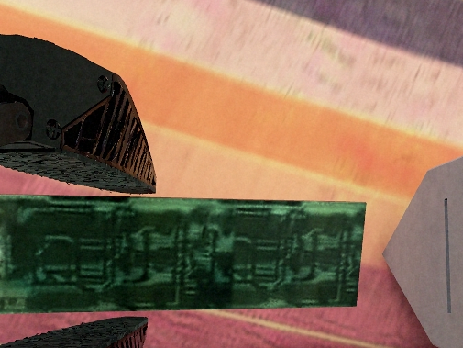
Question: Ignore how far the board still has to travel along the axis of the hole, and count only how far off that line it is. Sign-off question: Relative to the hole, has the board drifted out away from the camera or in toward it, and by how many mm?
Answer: Out away from the camera, 2.5 mm
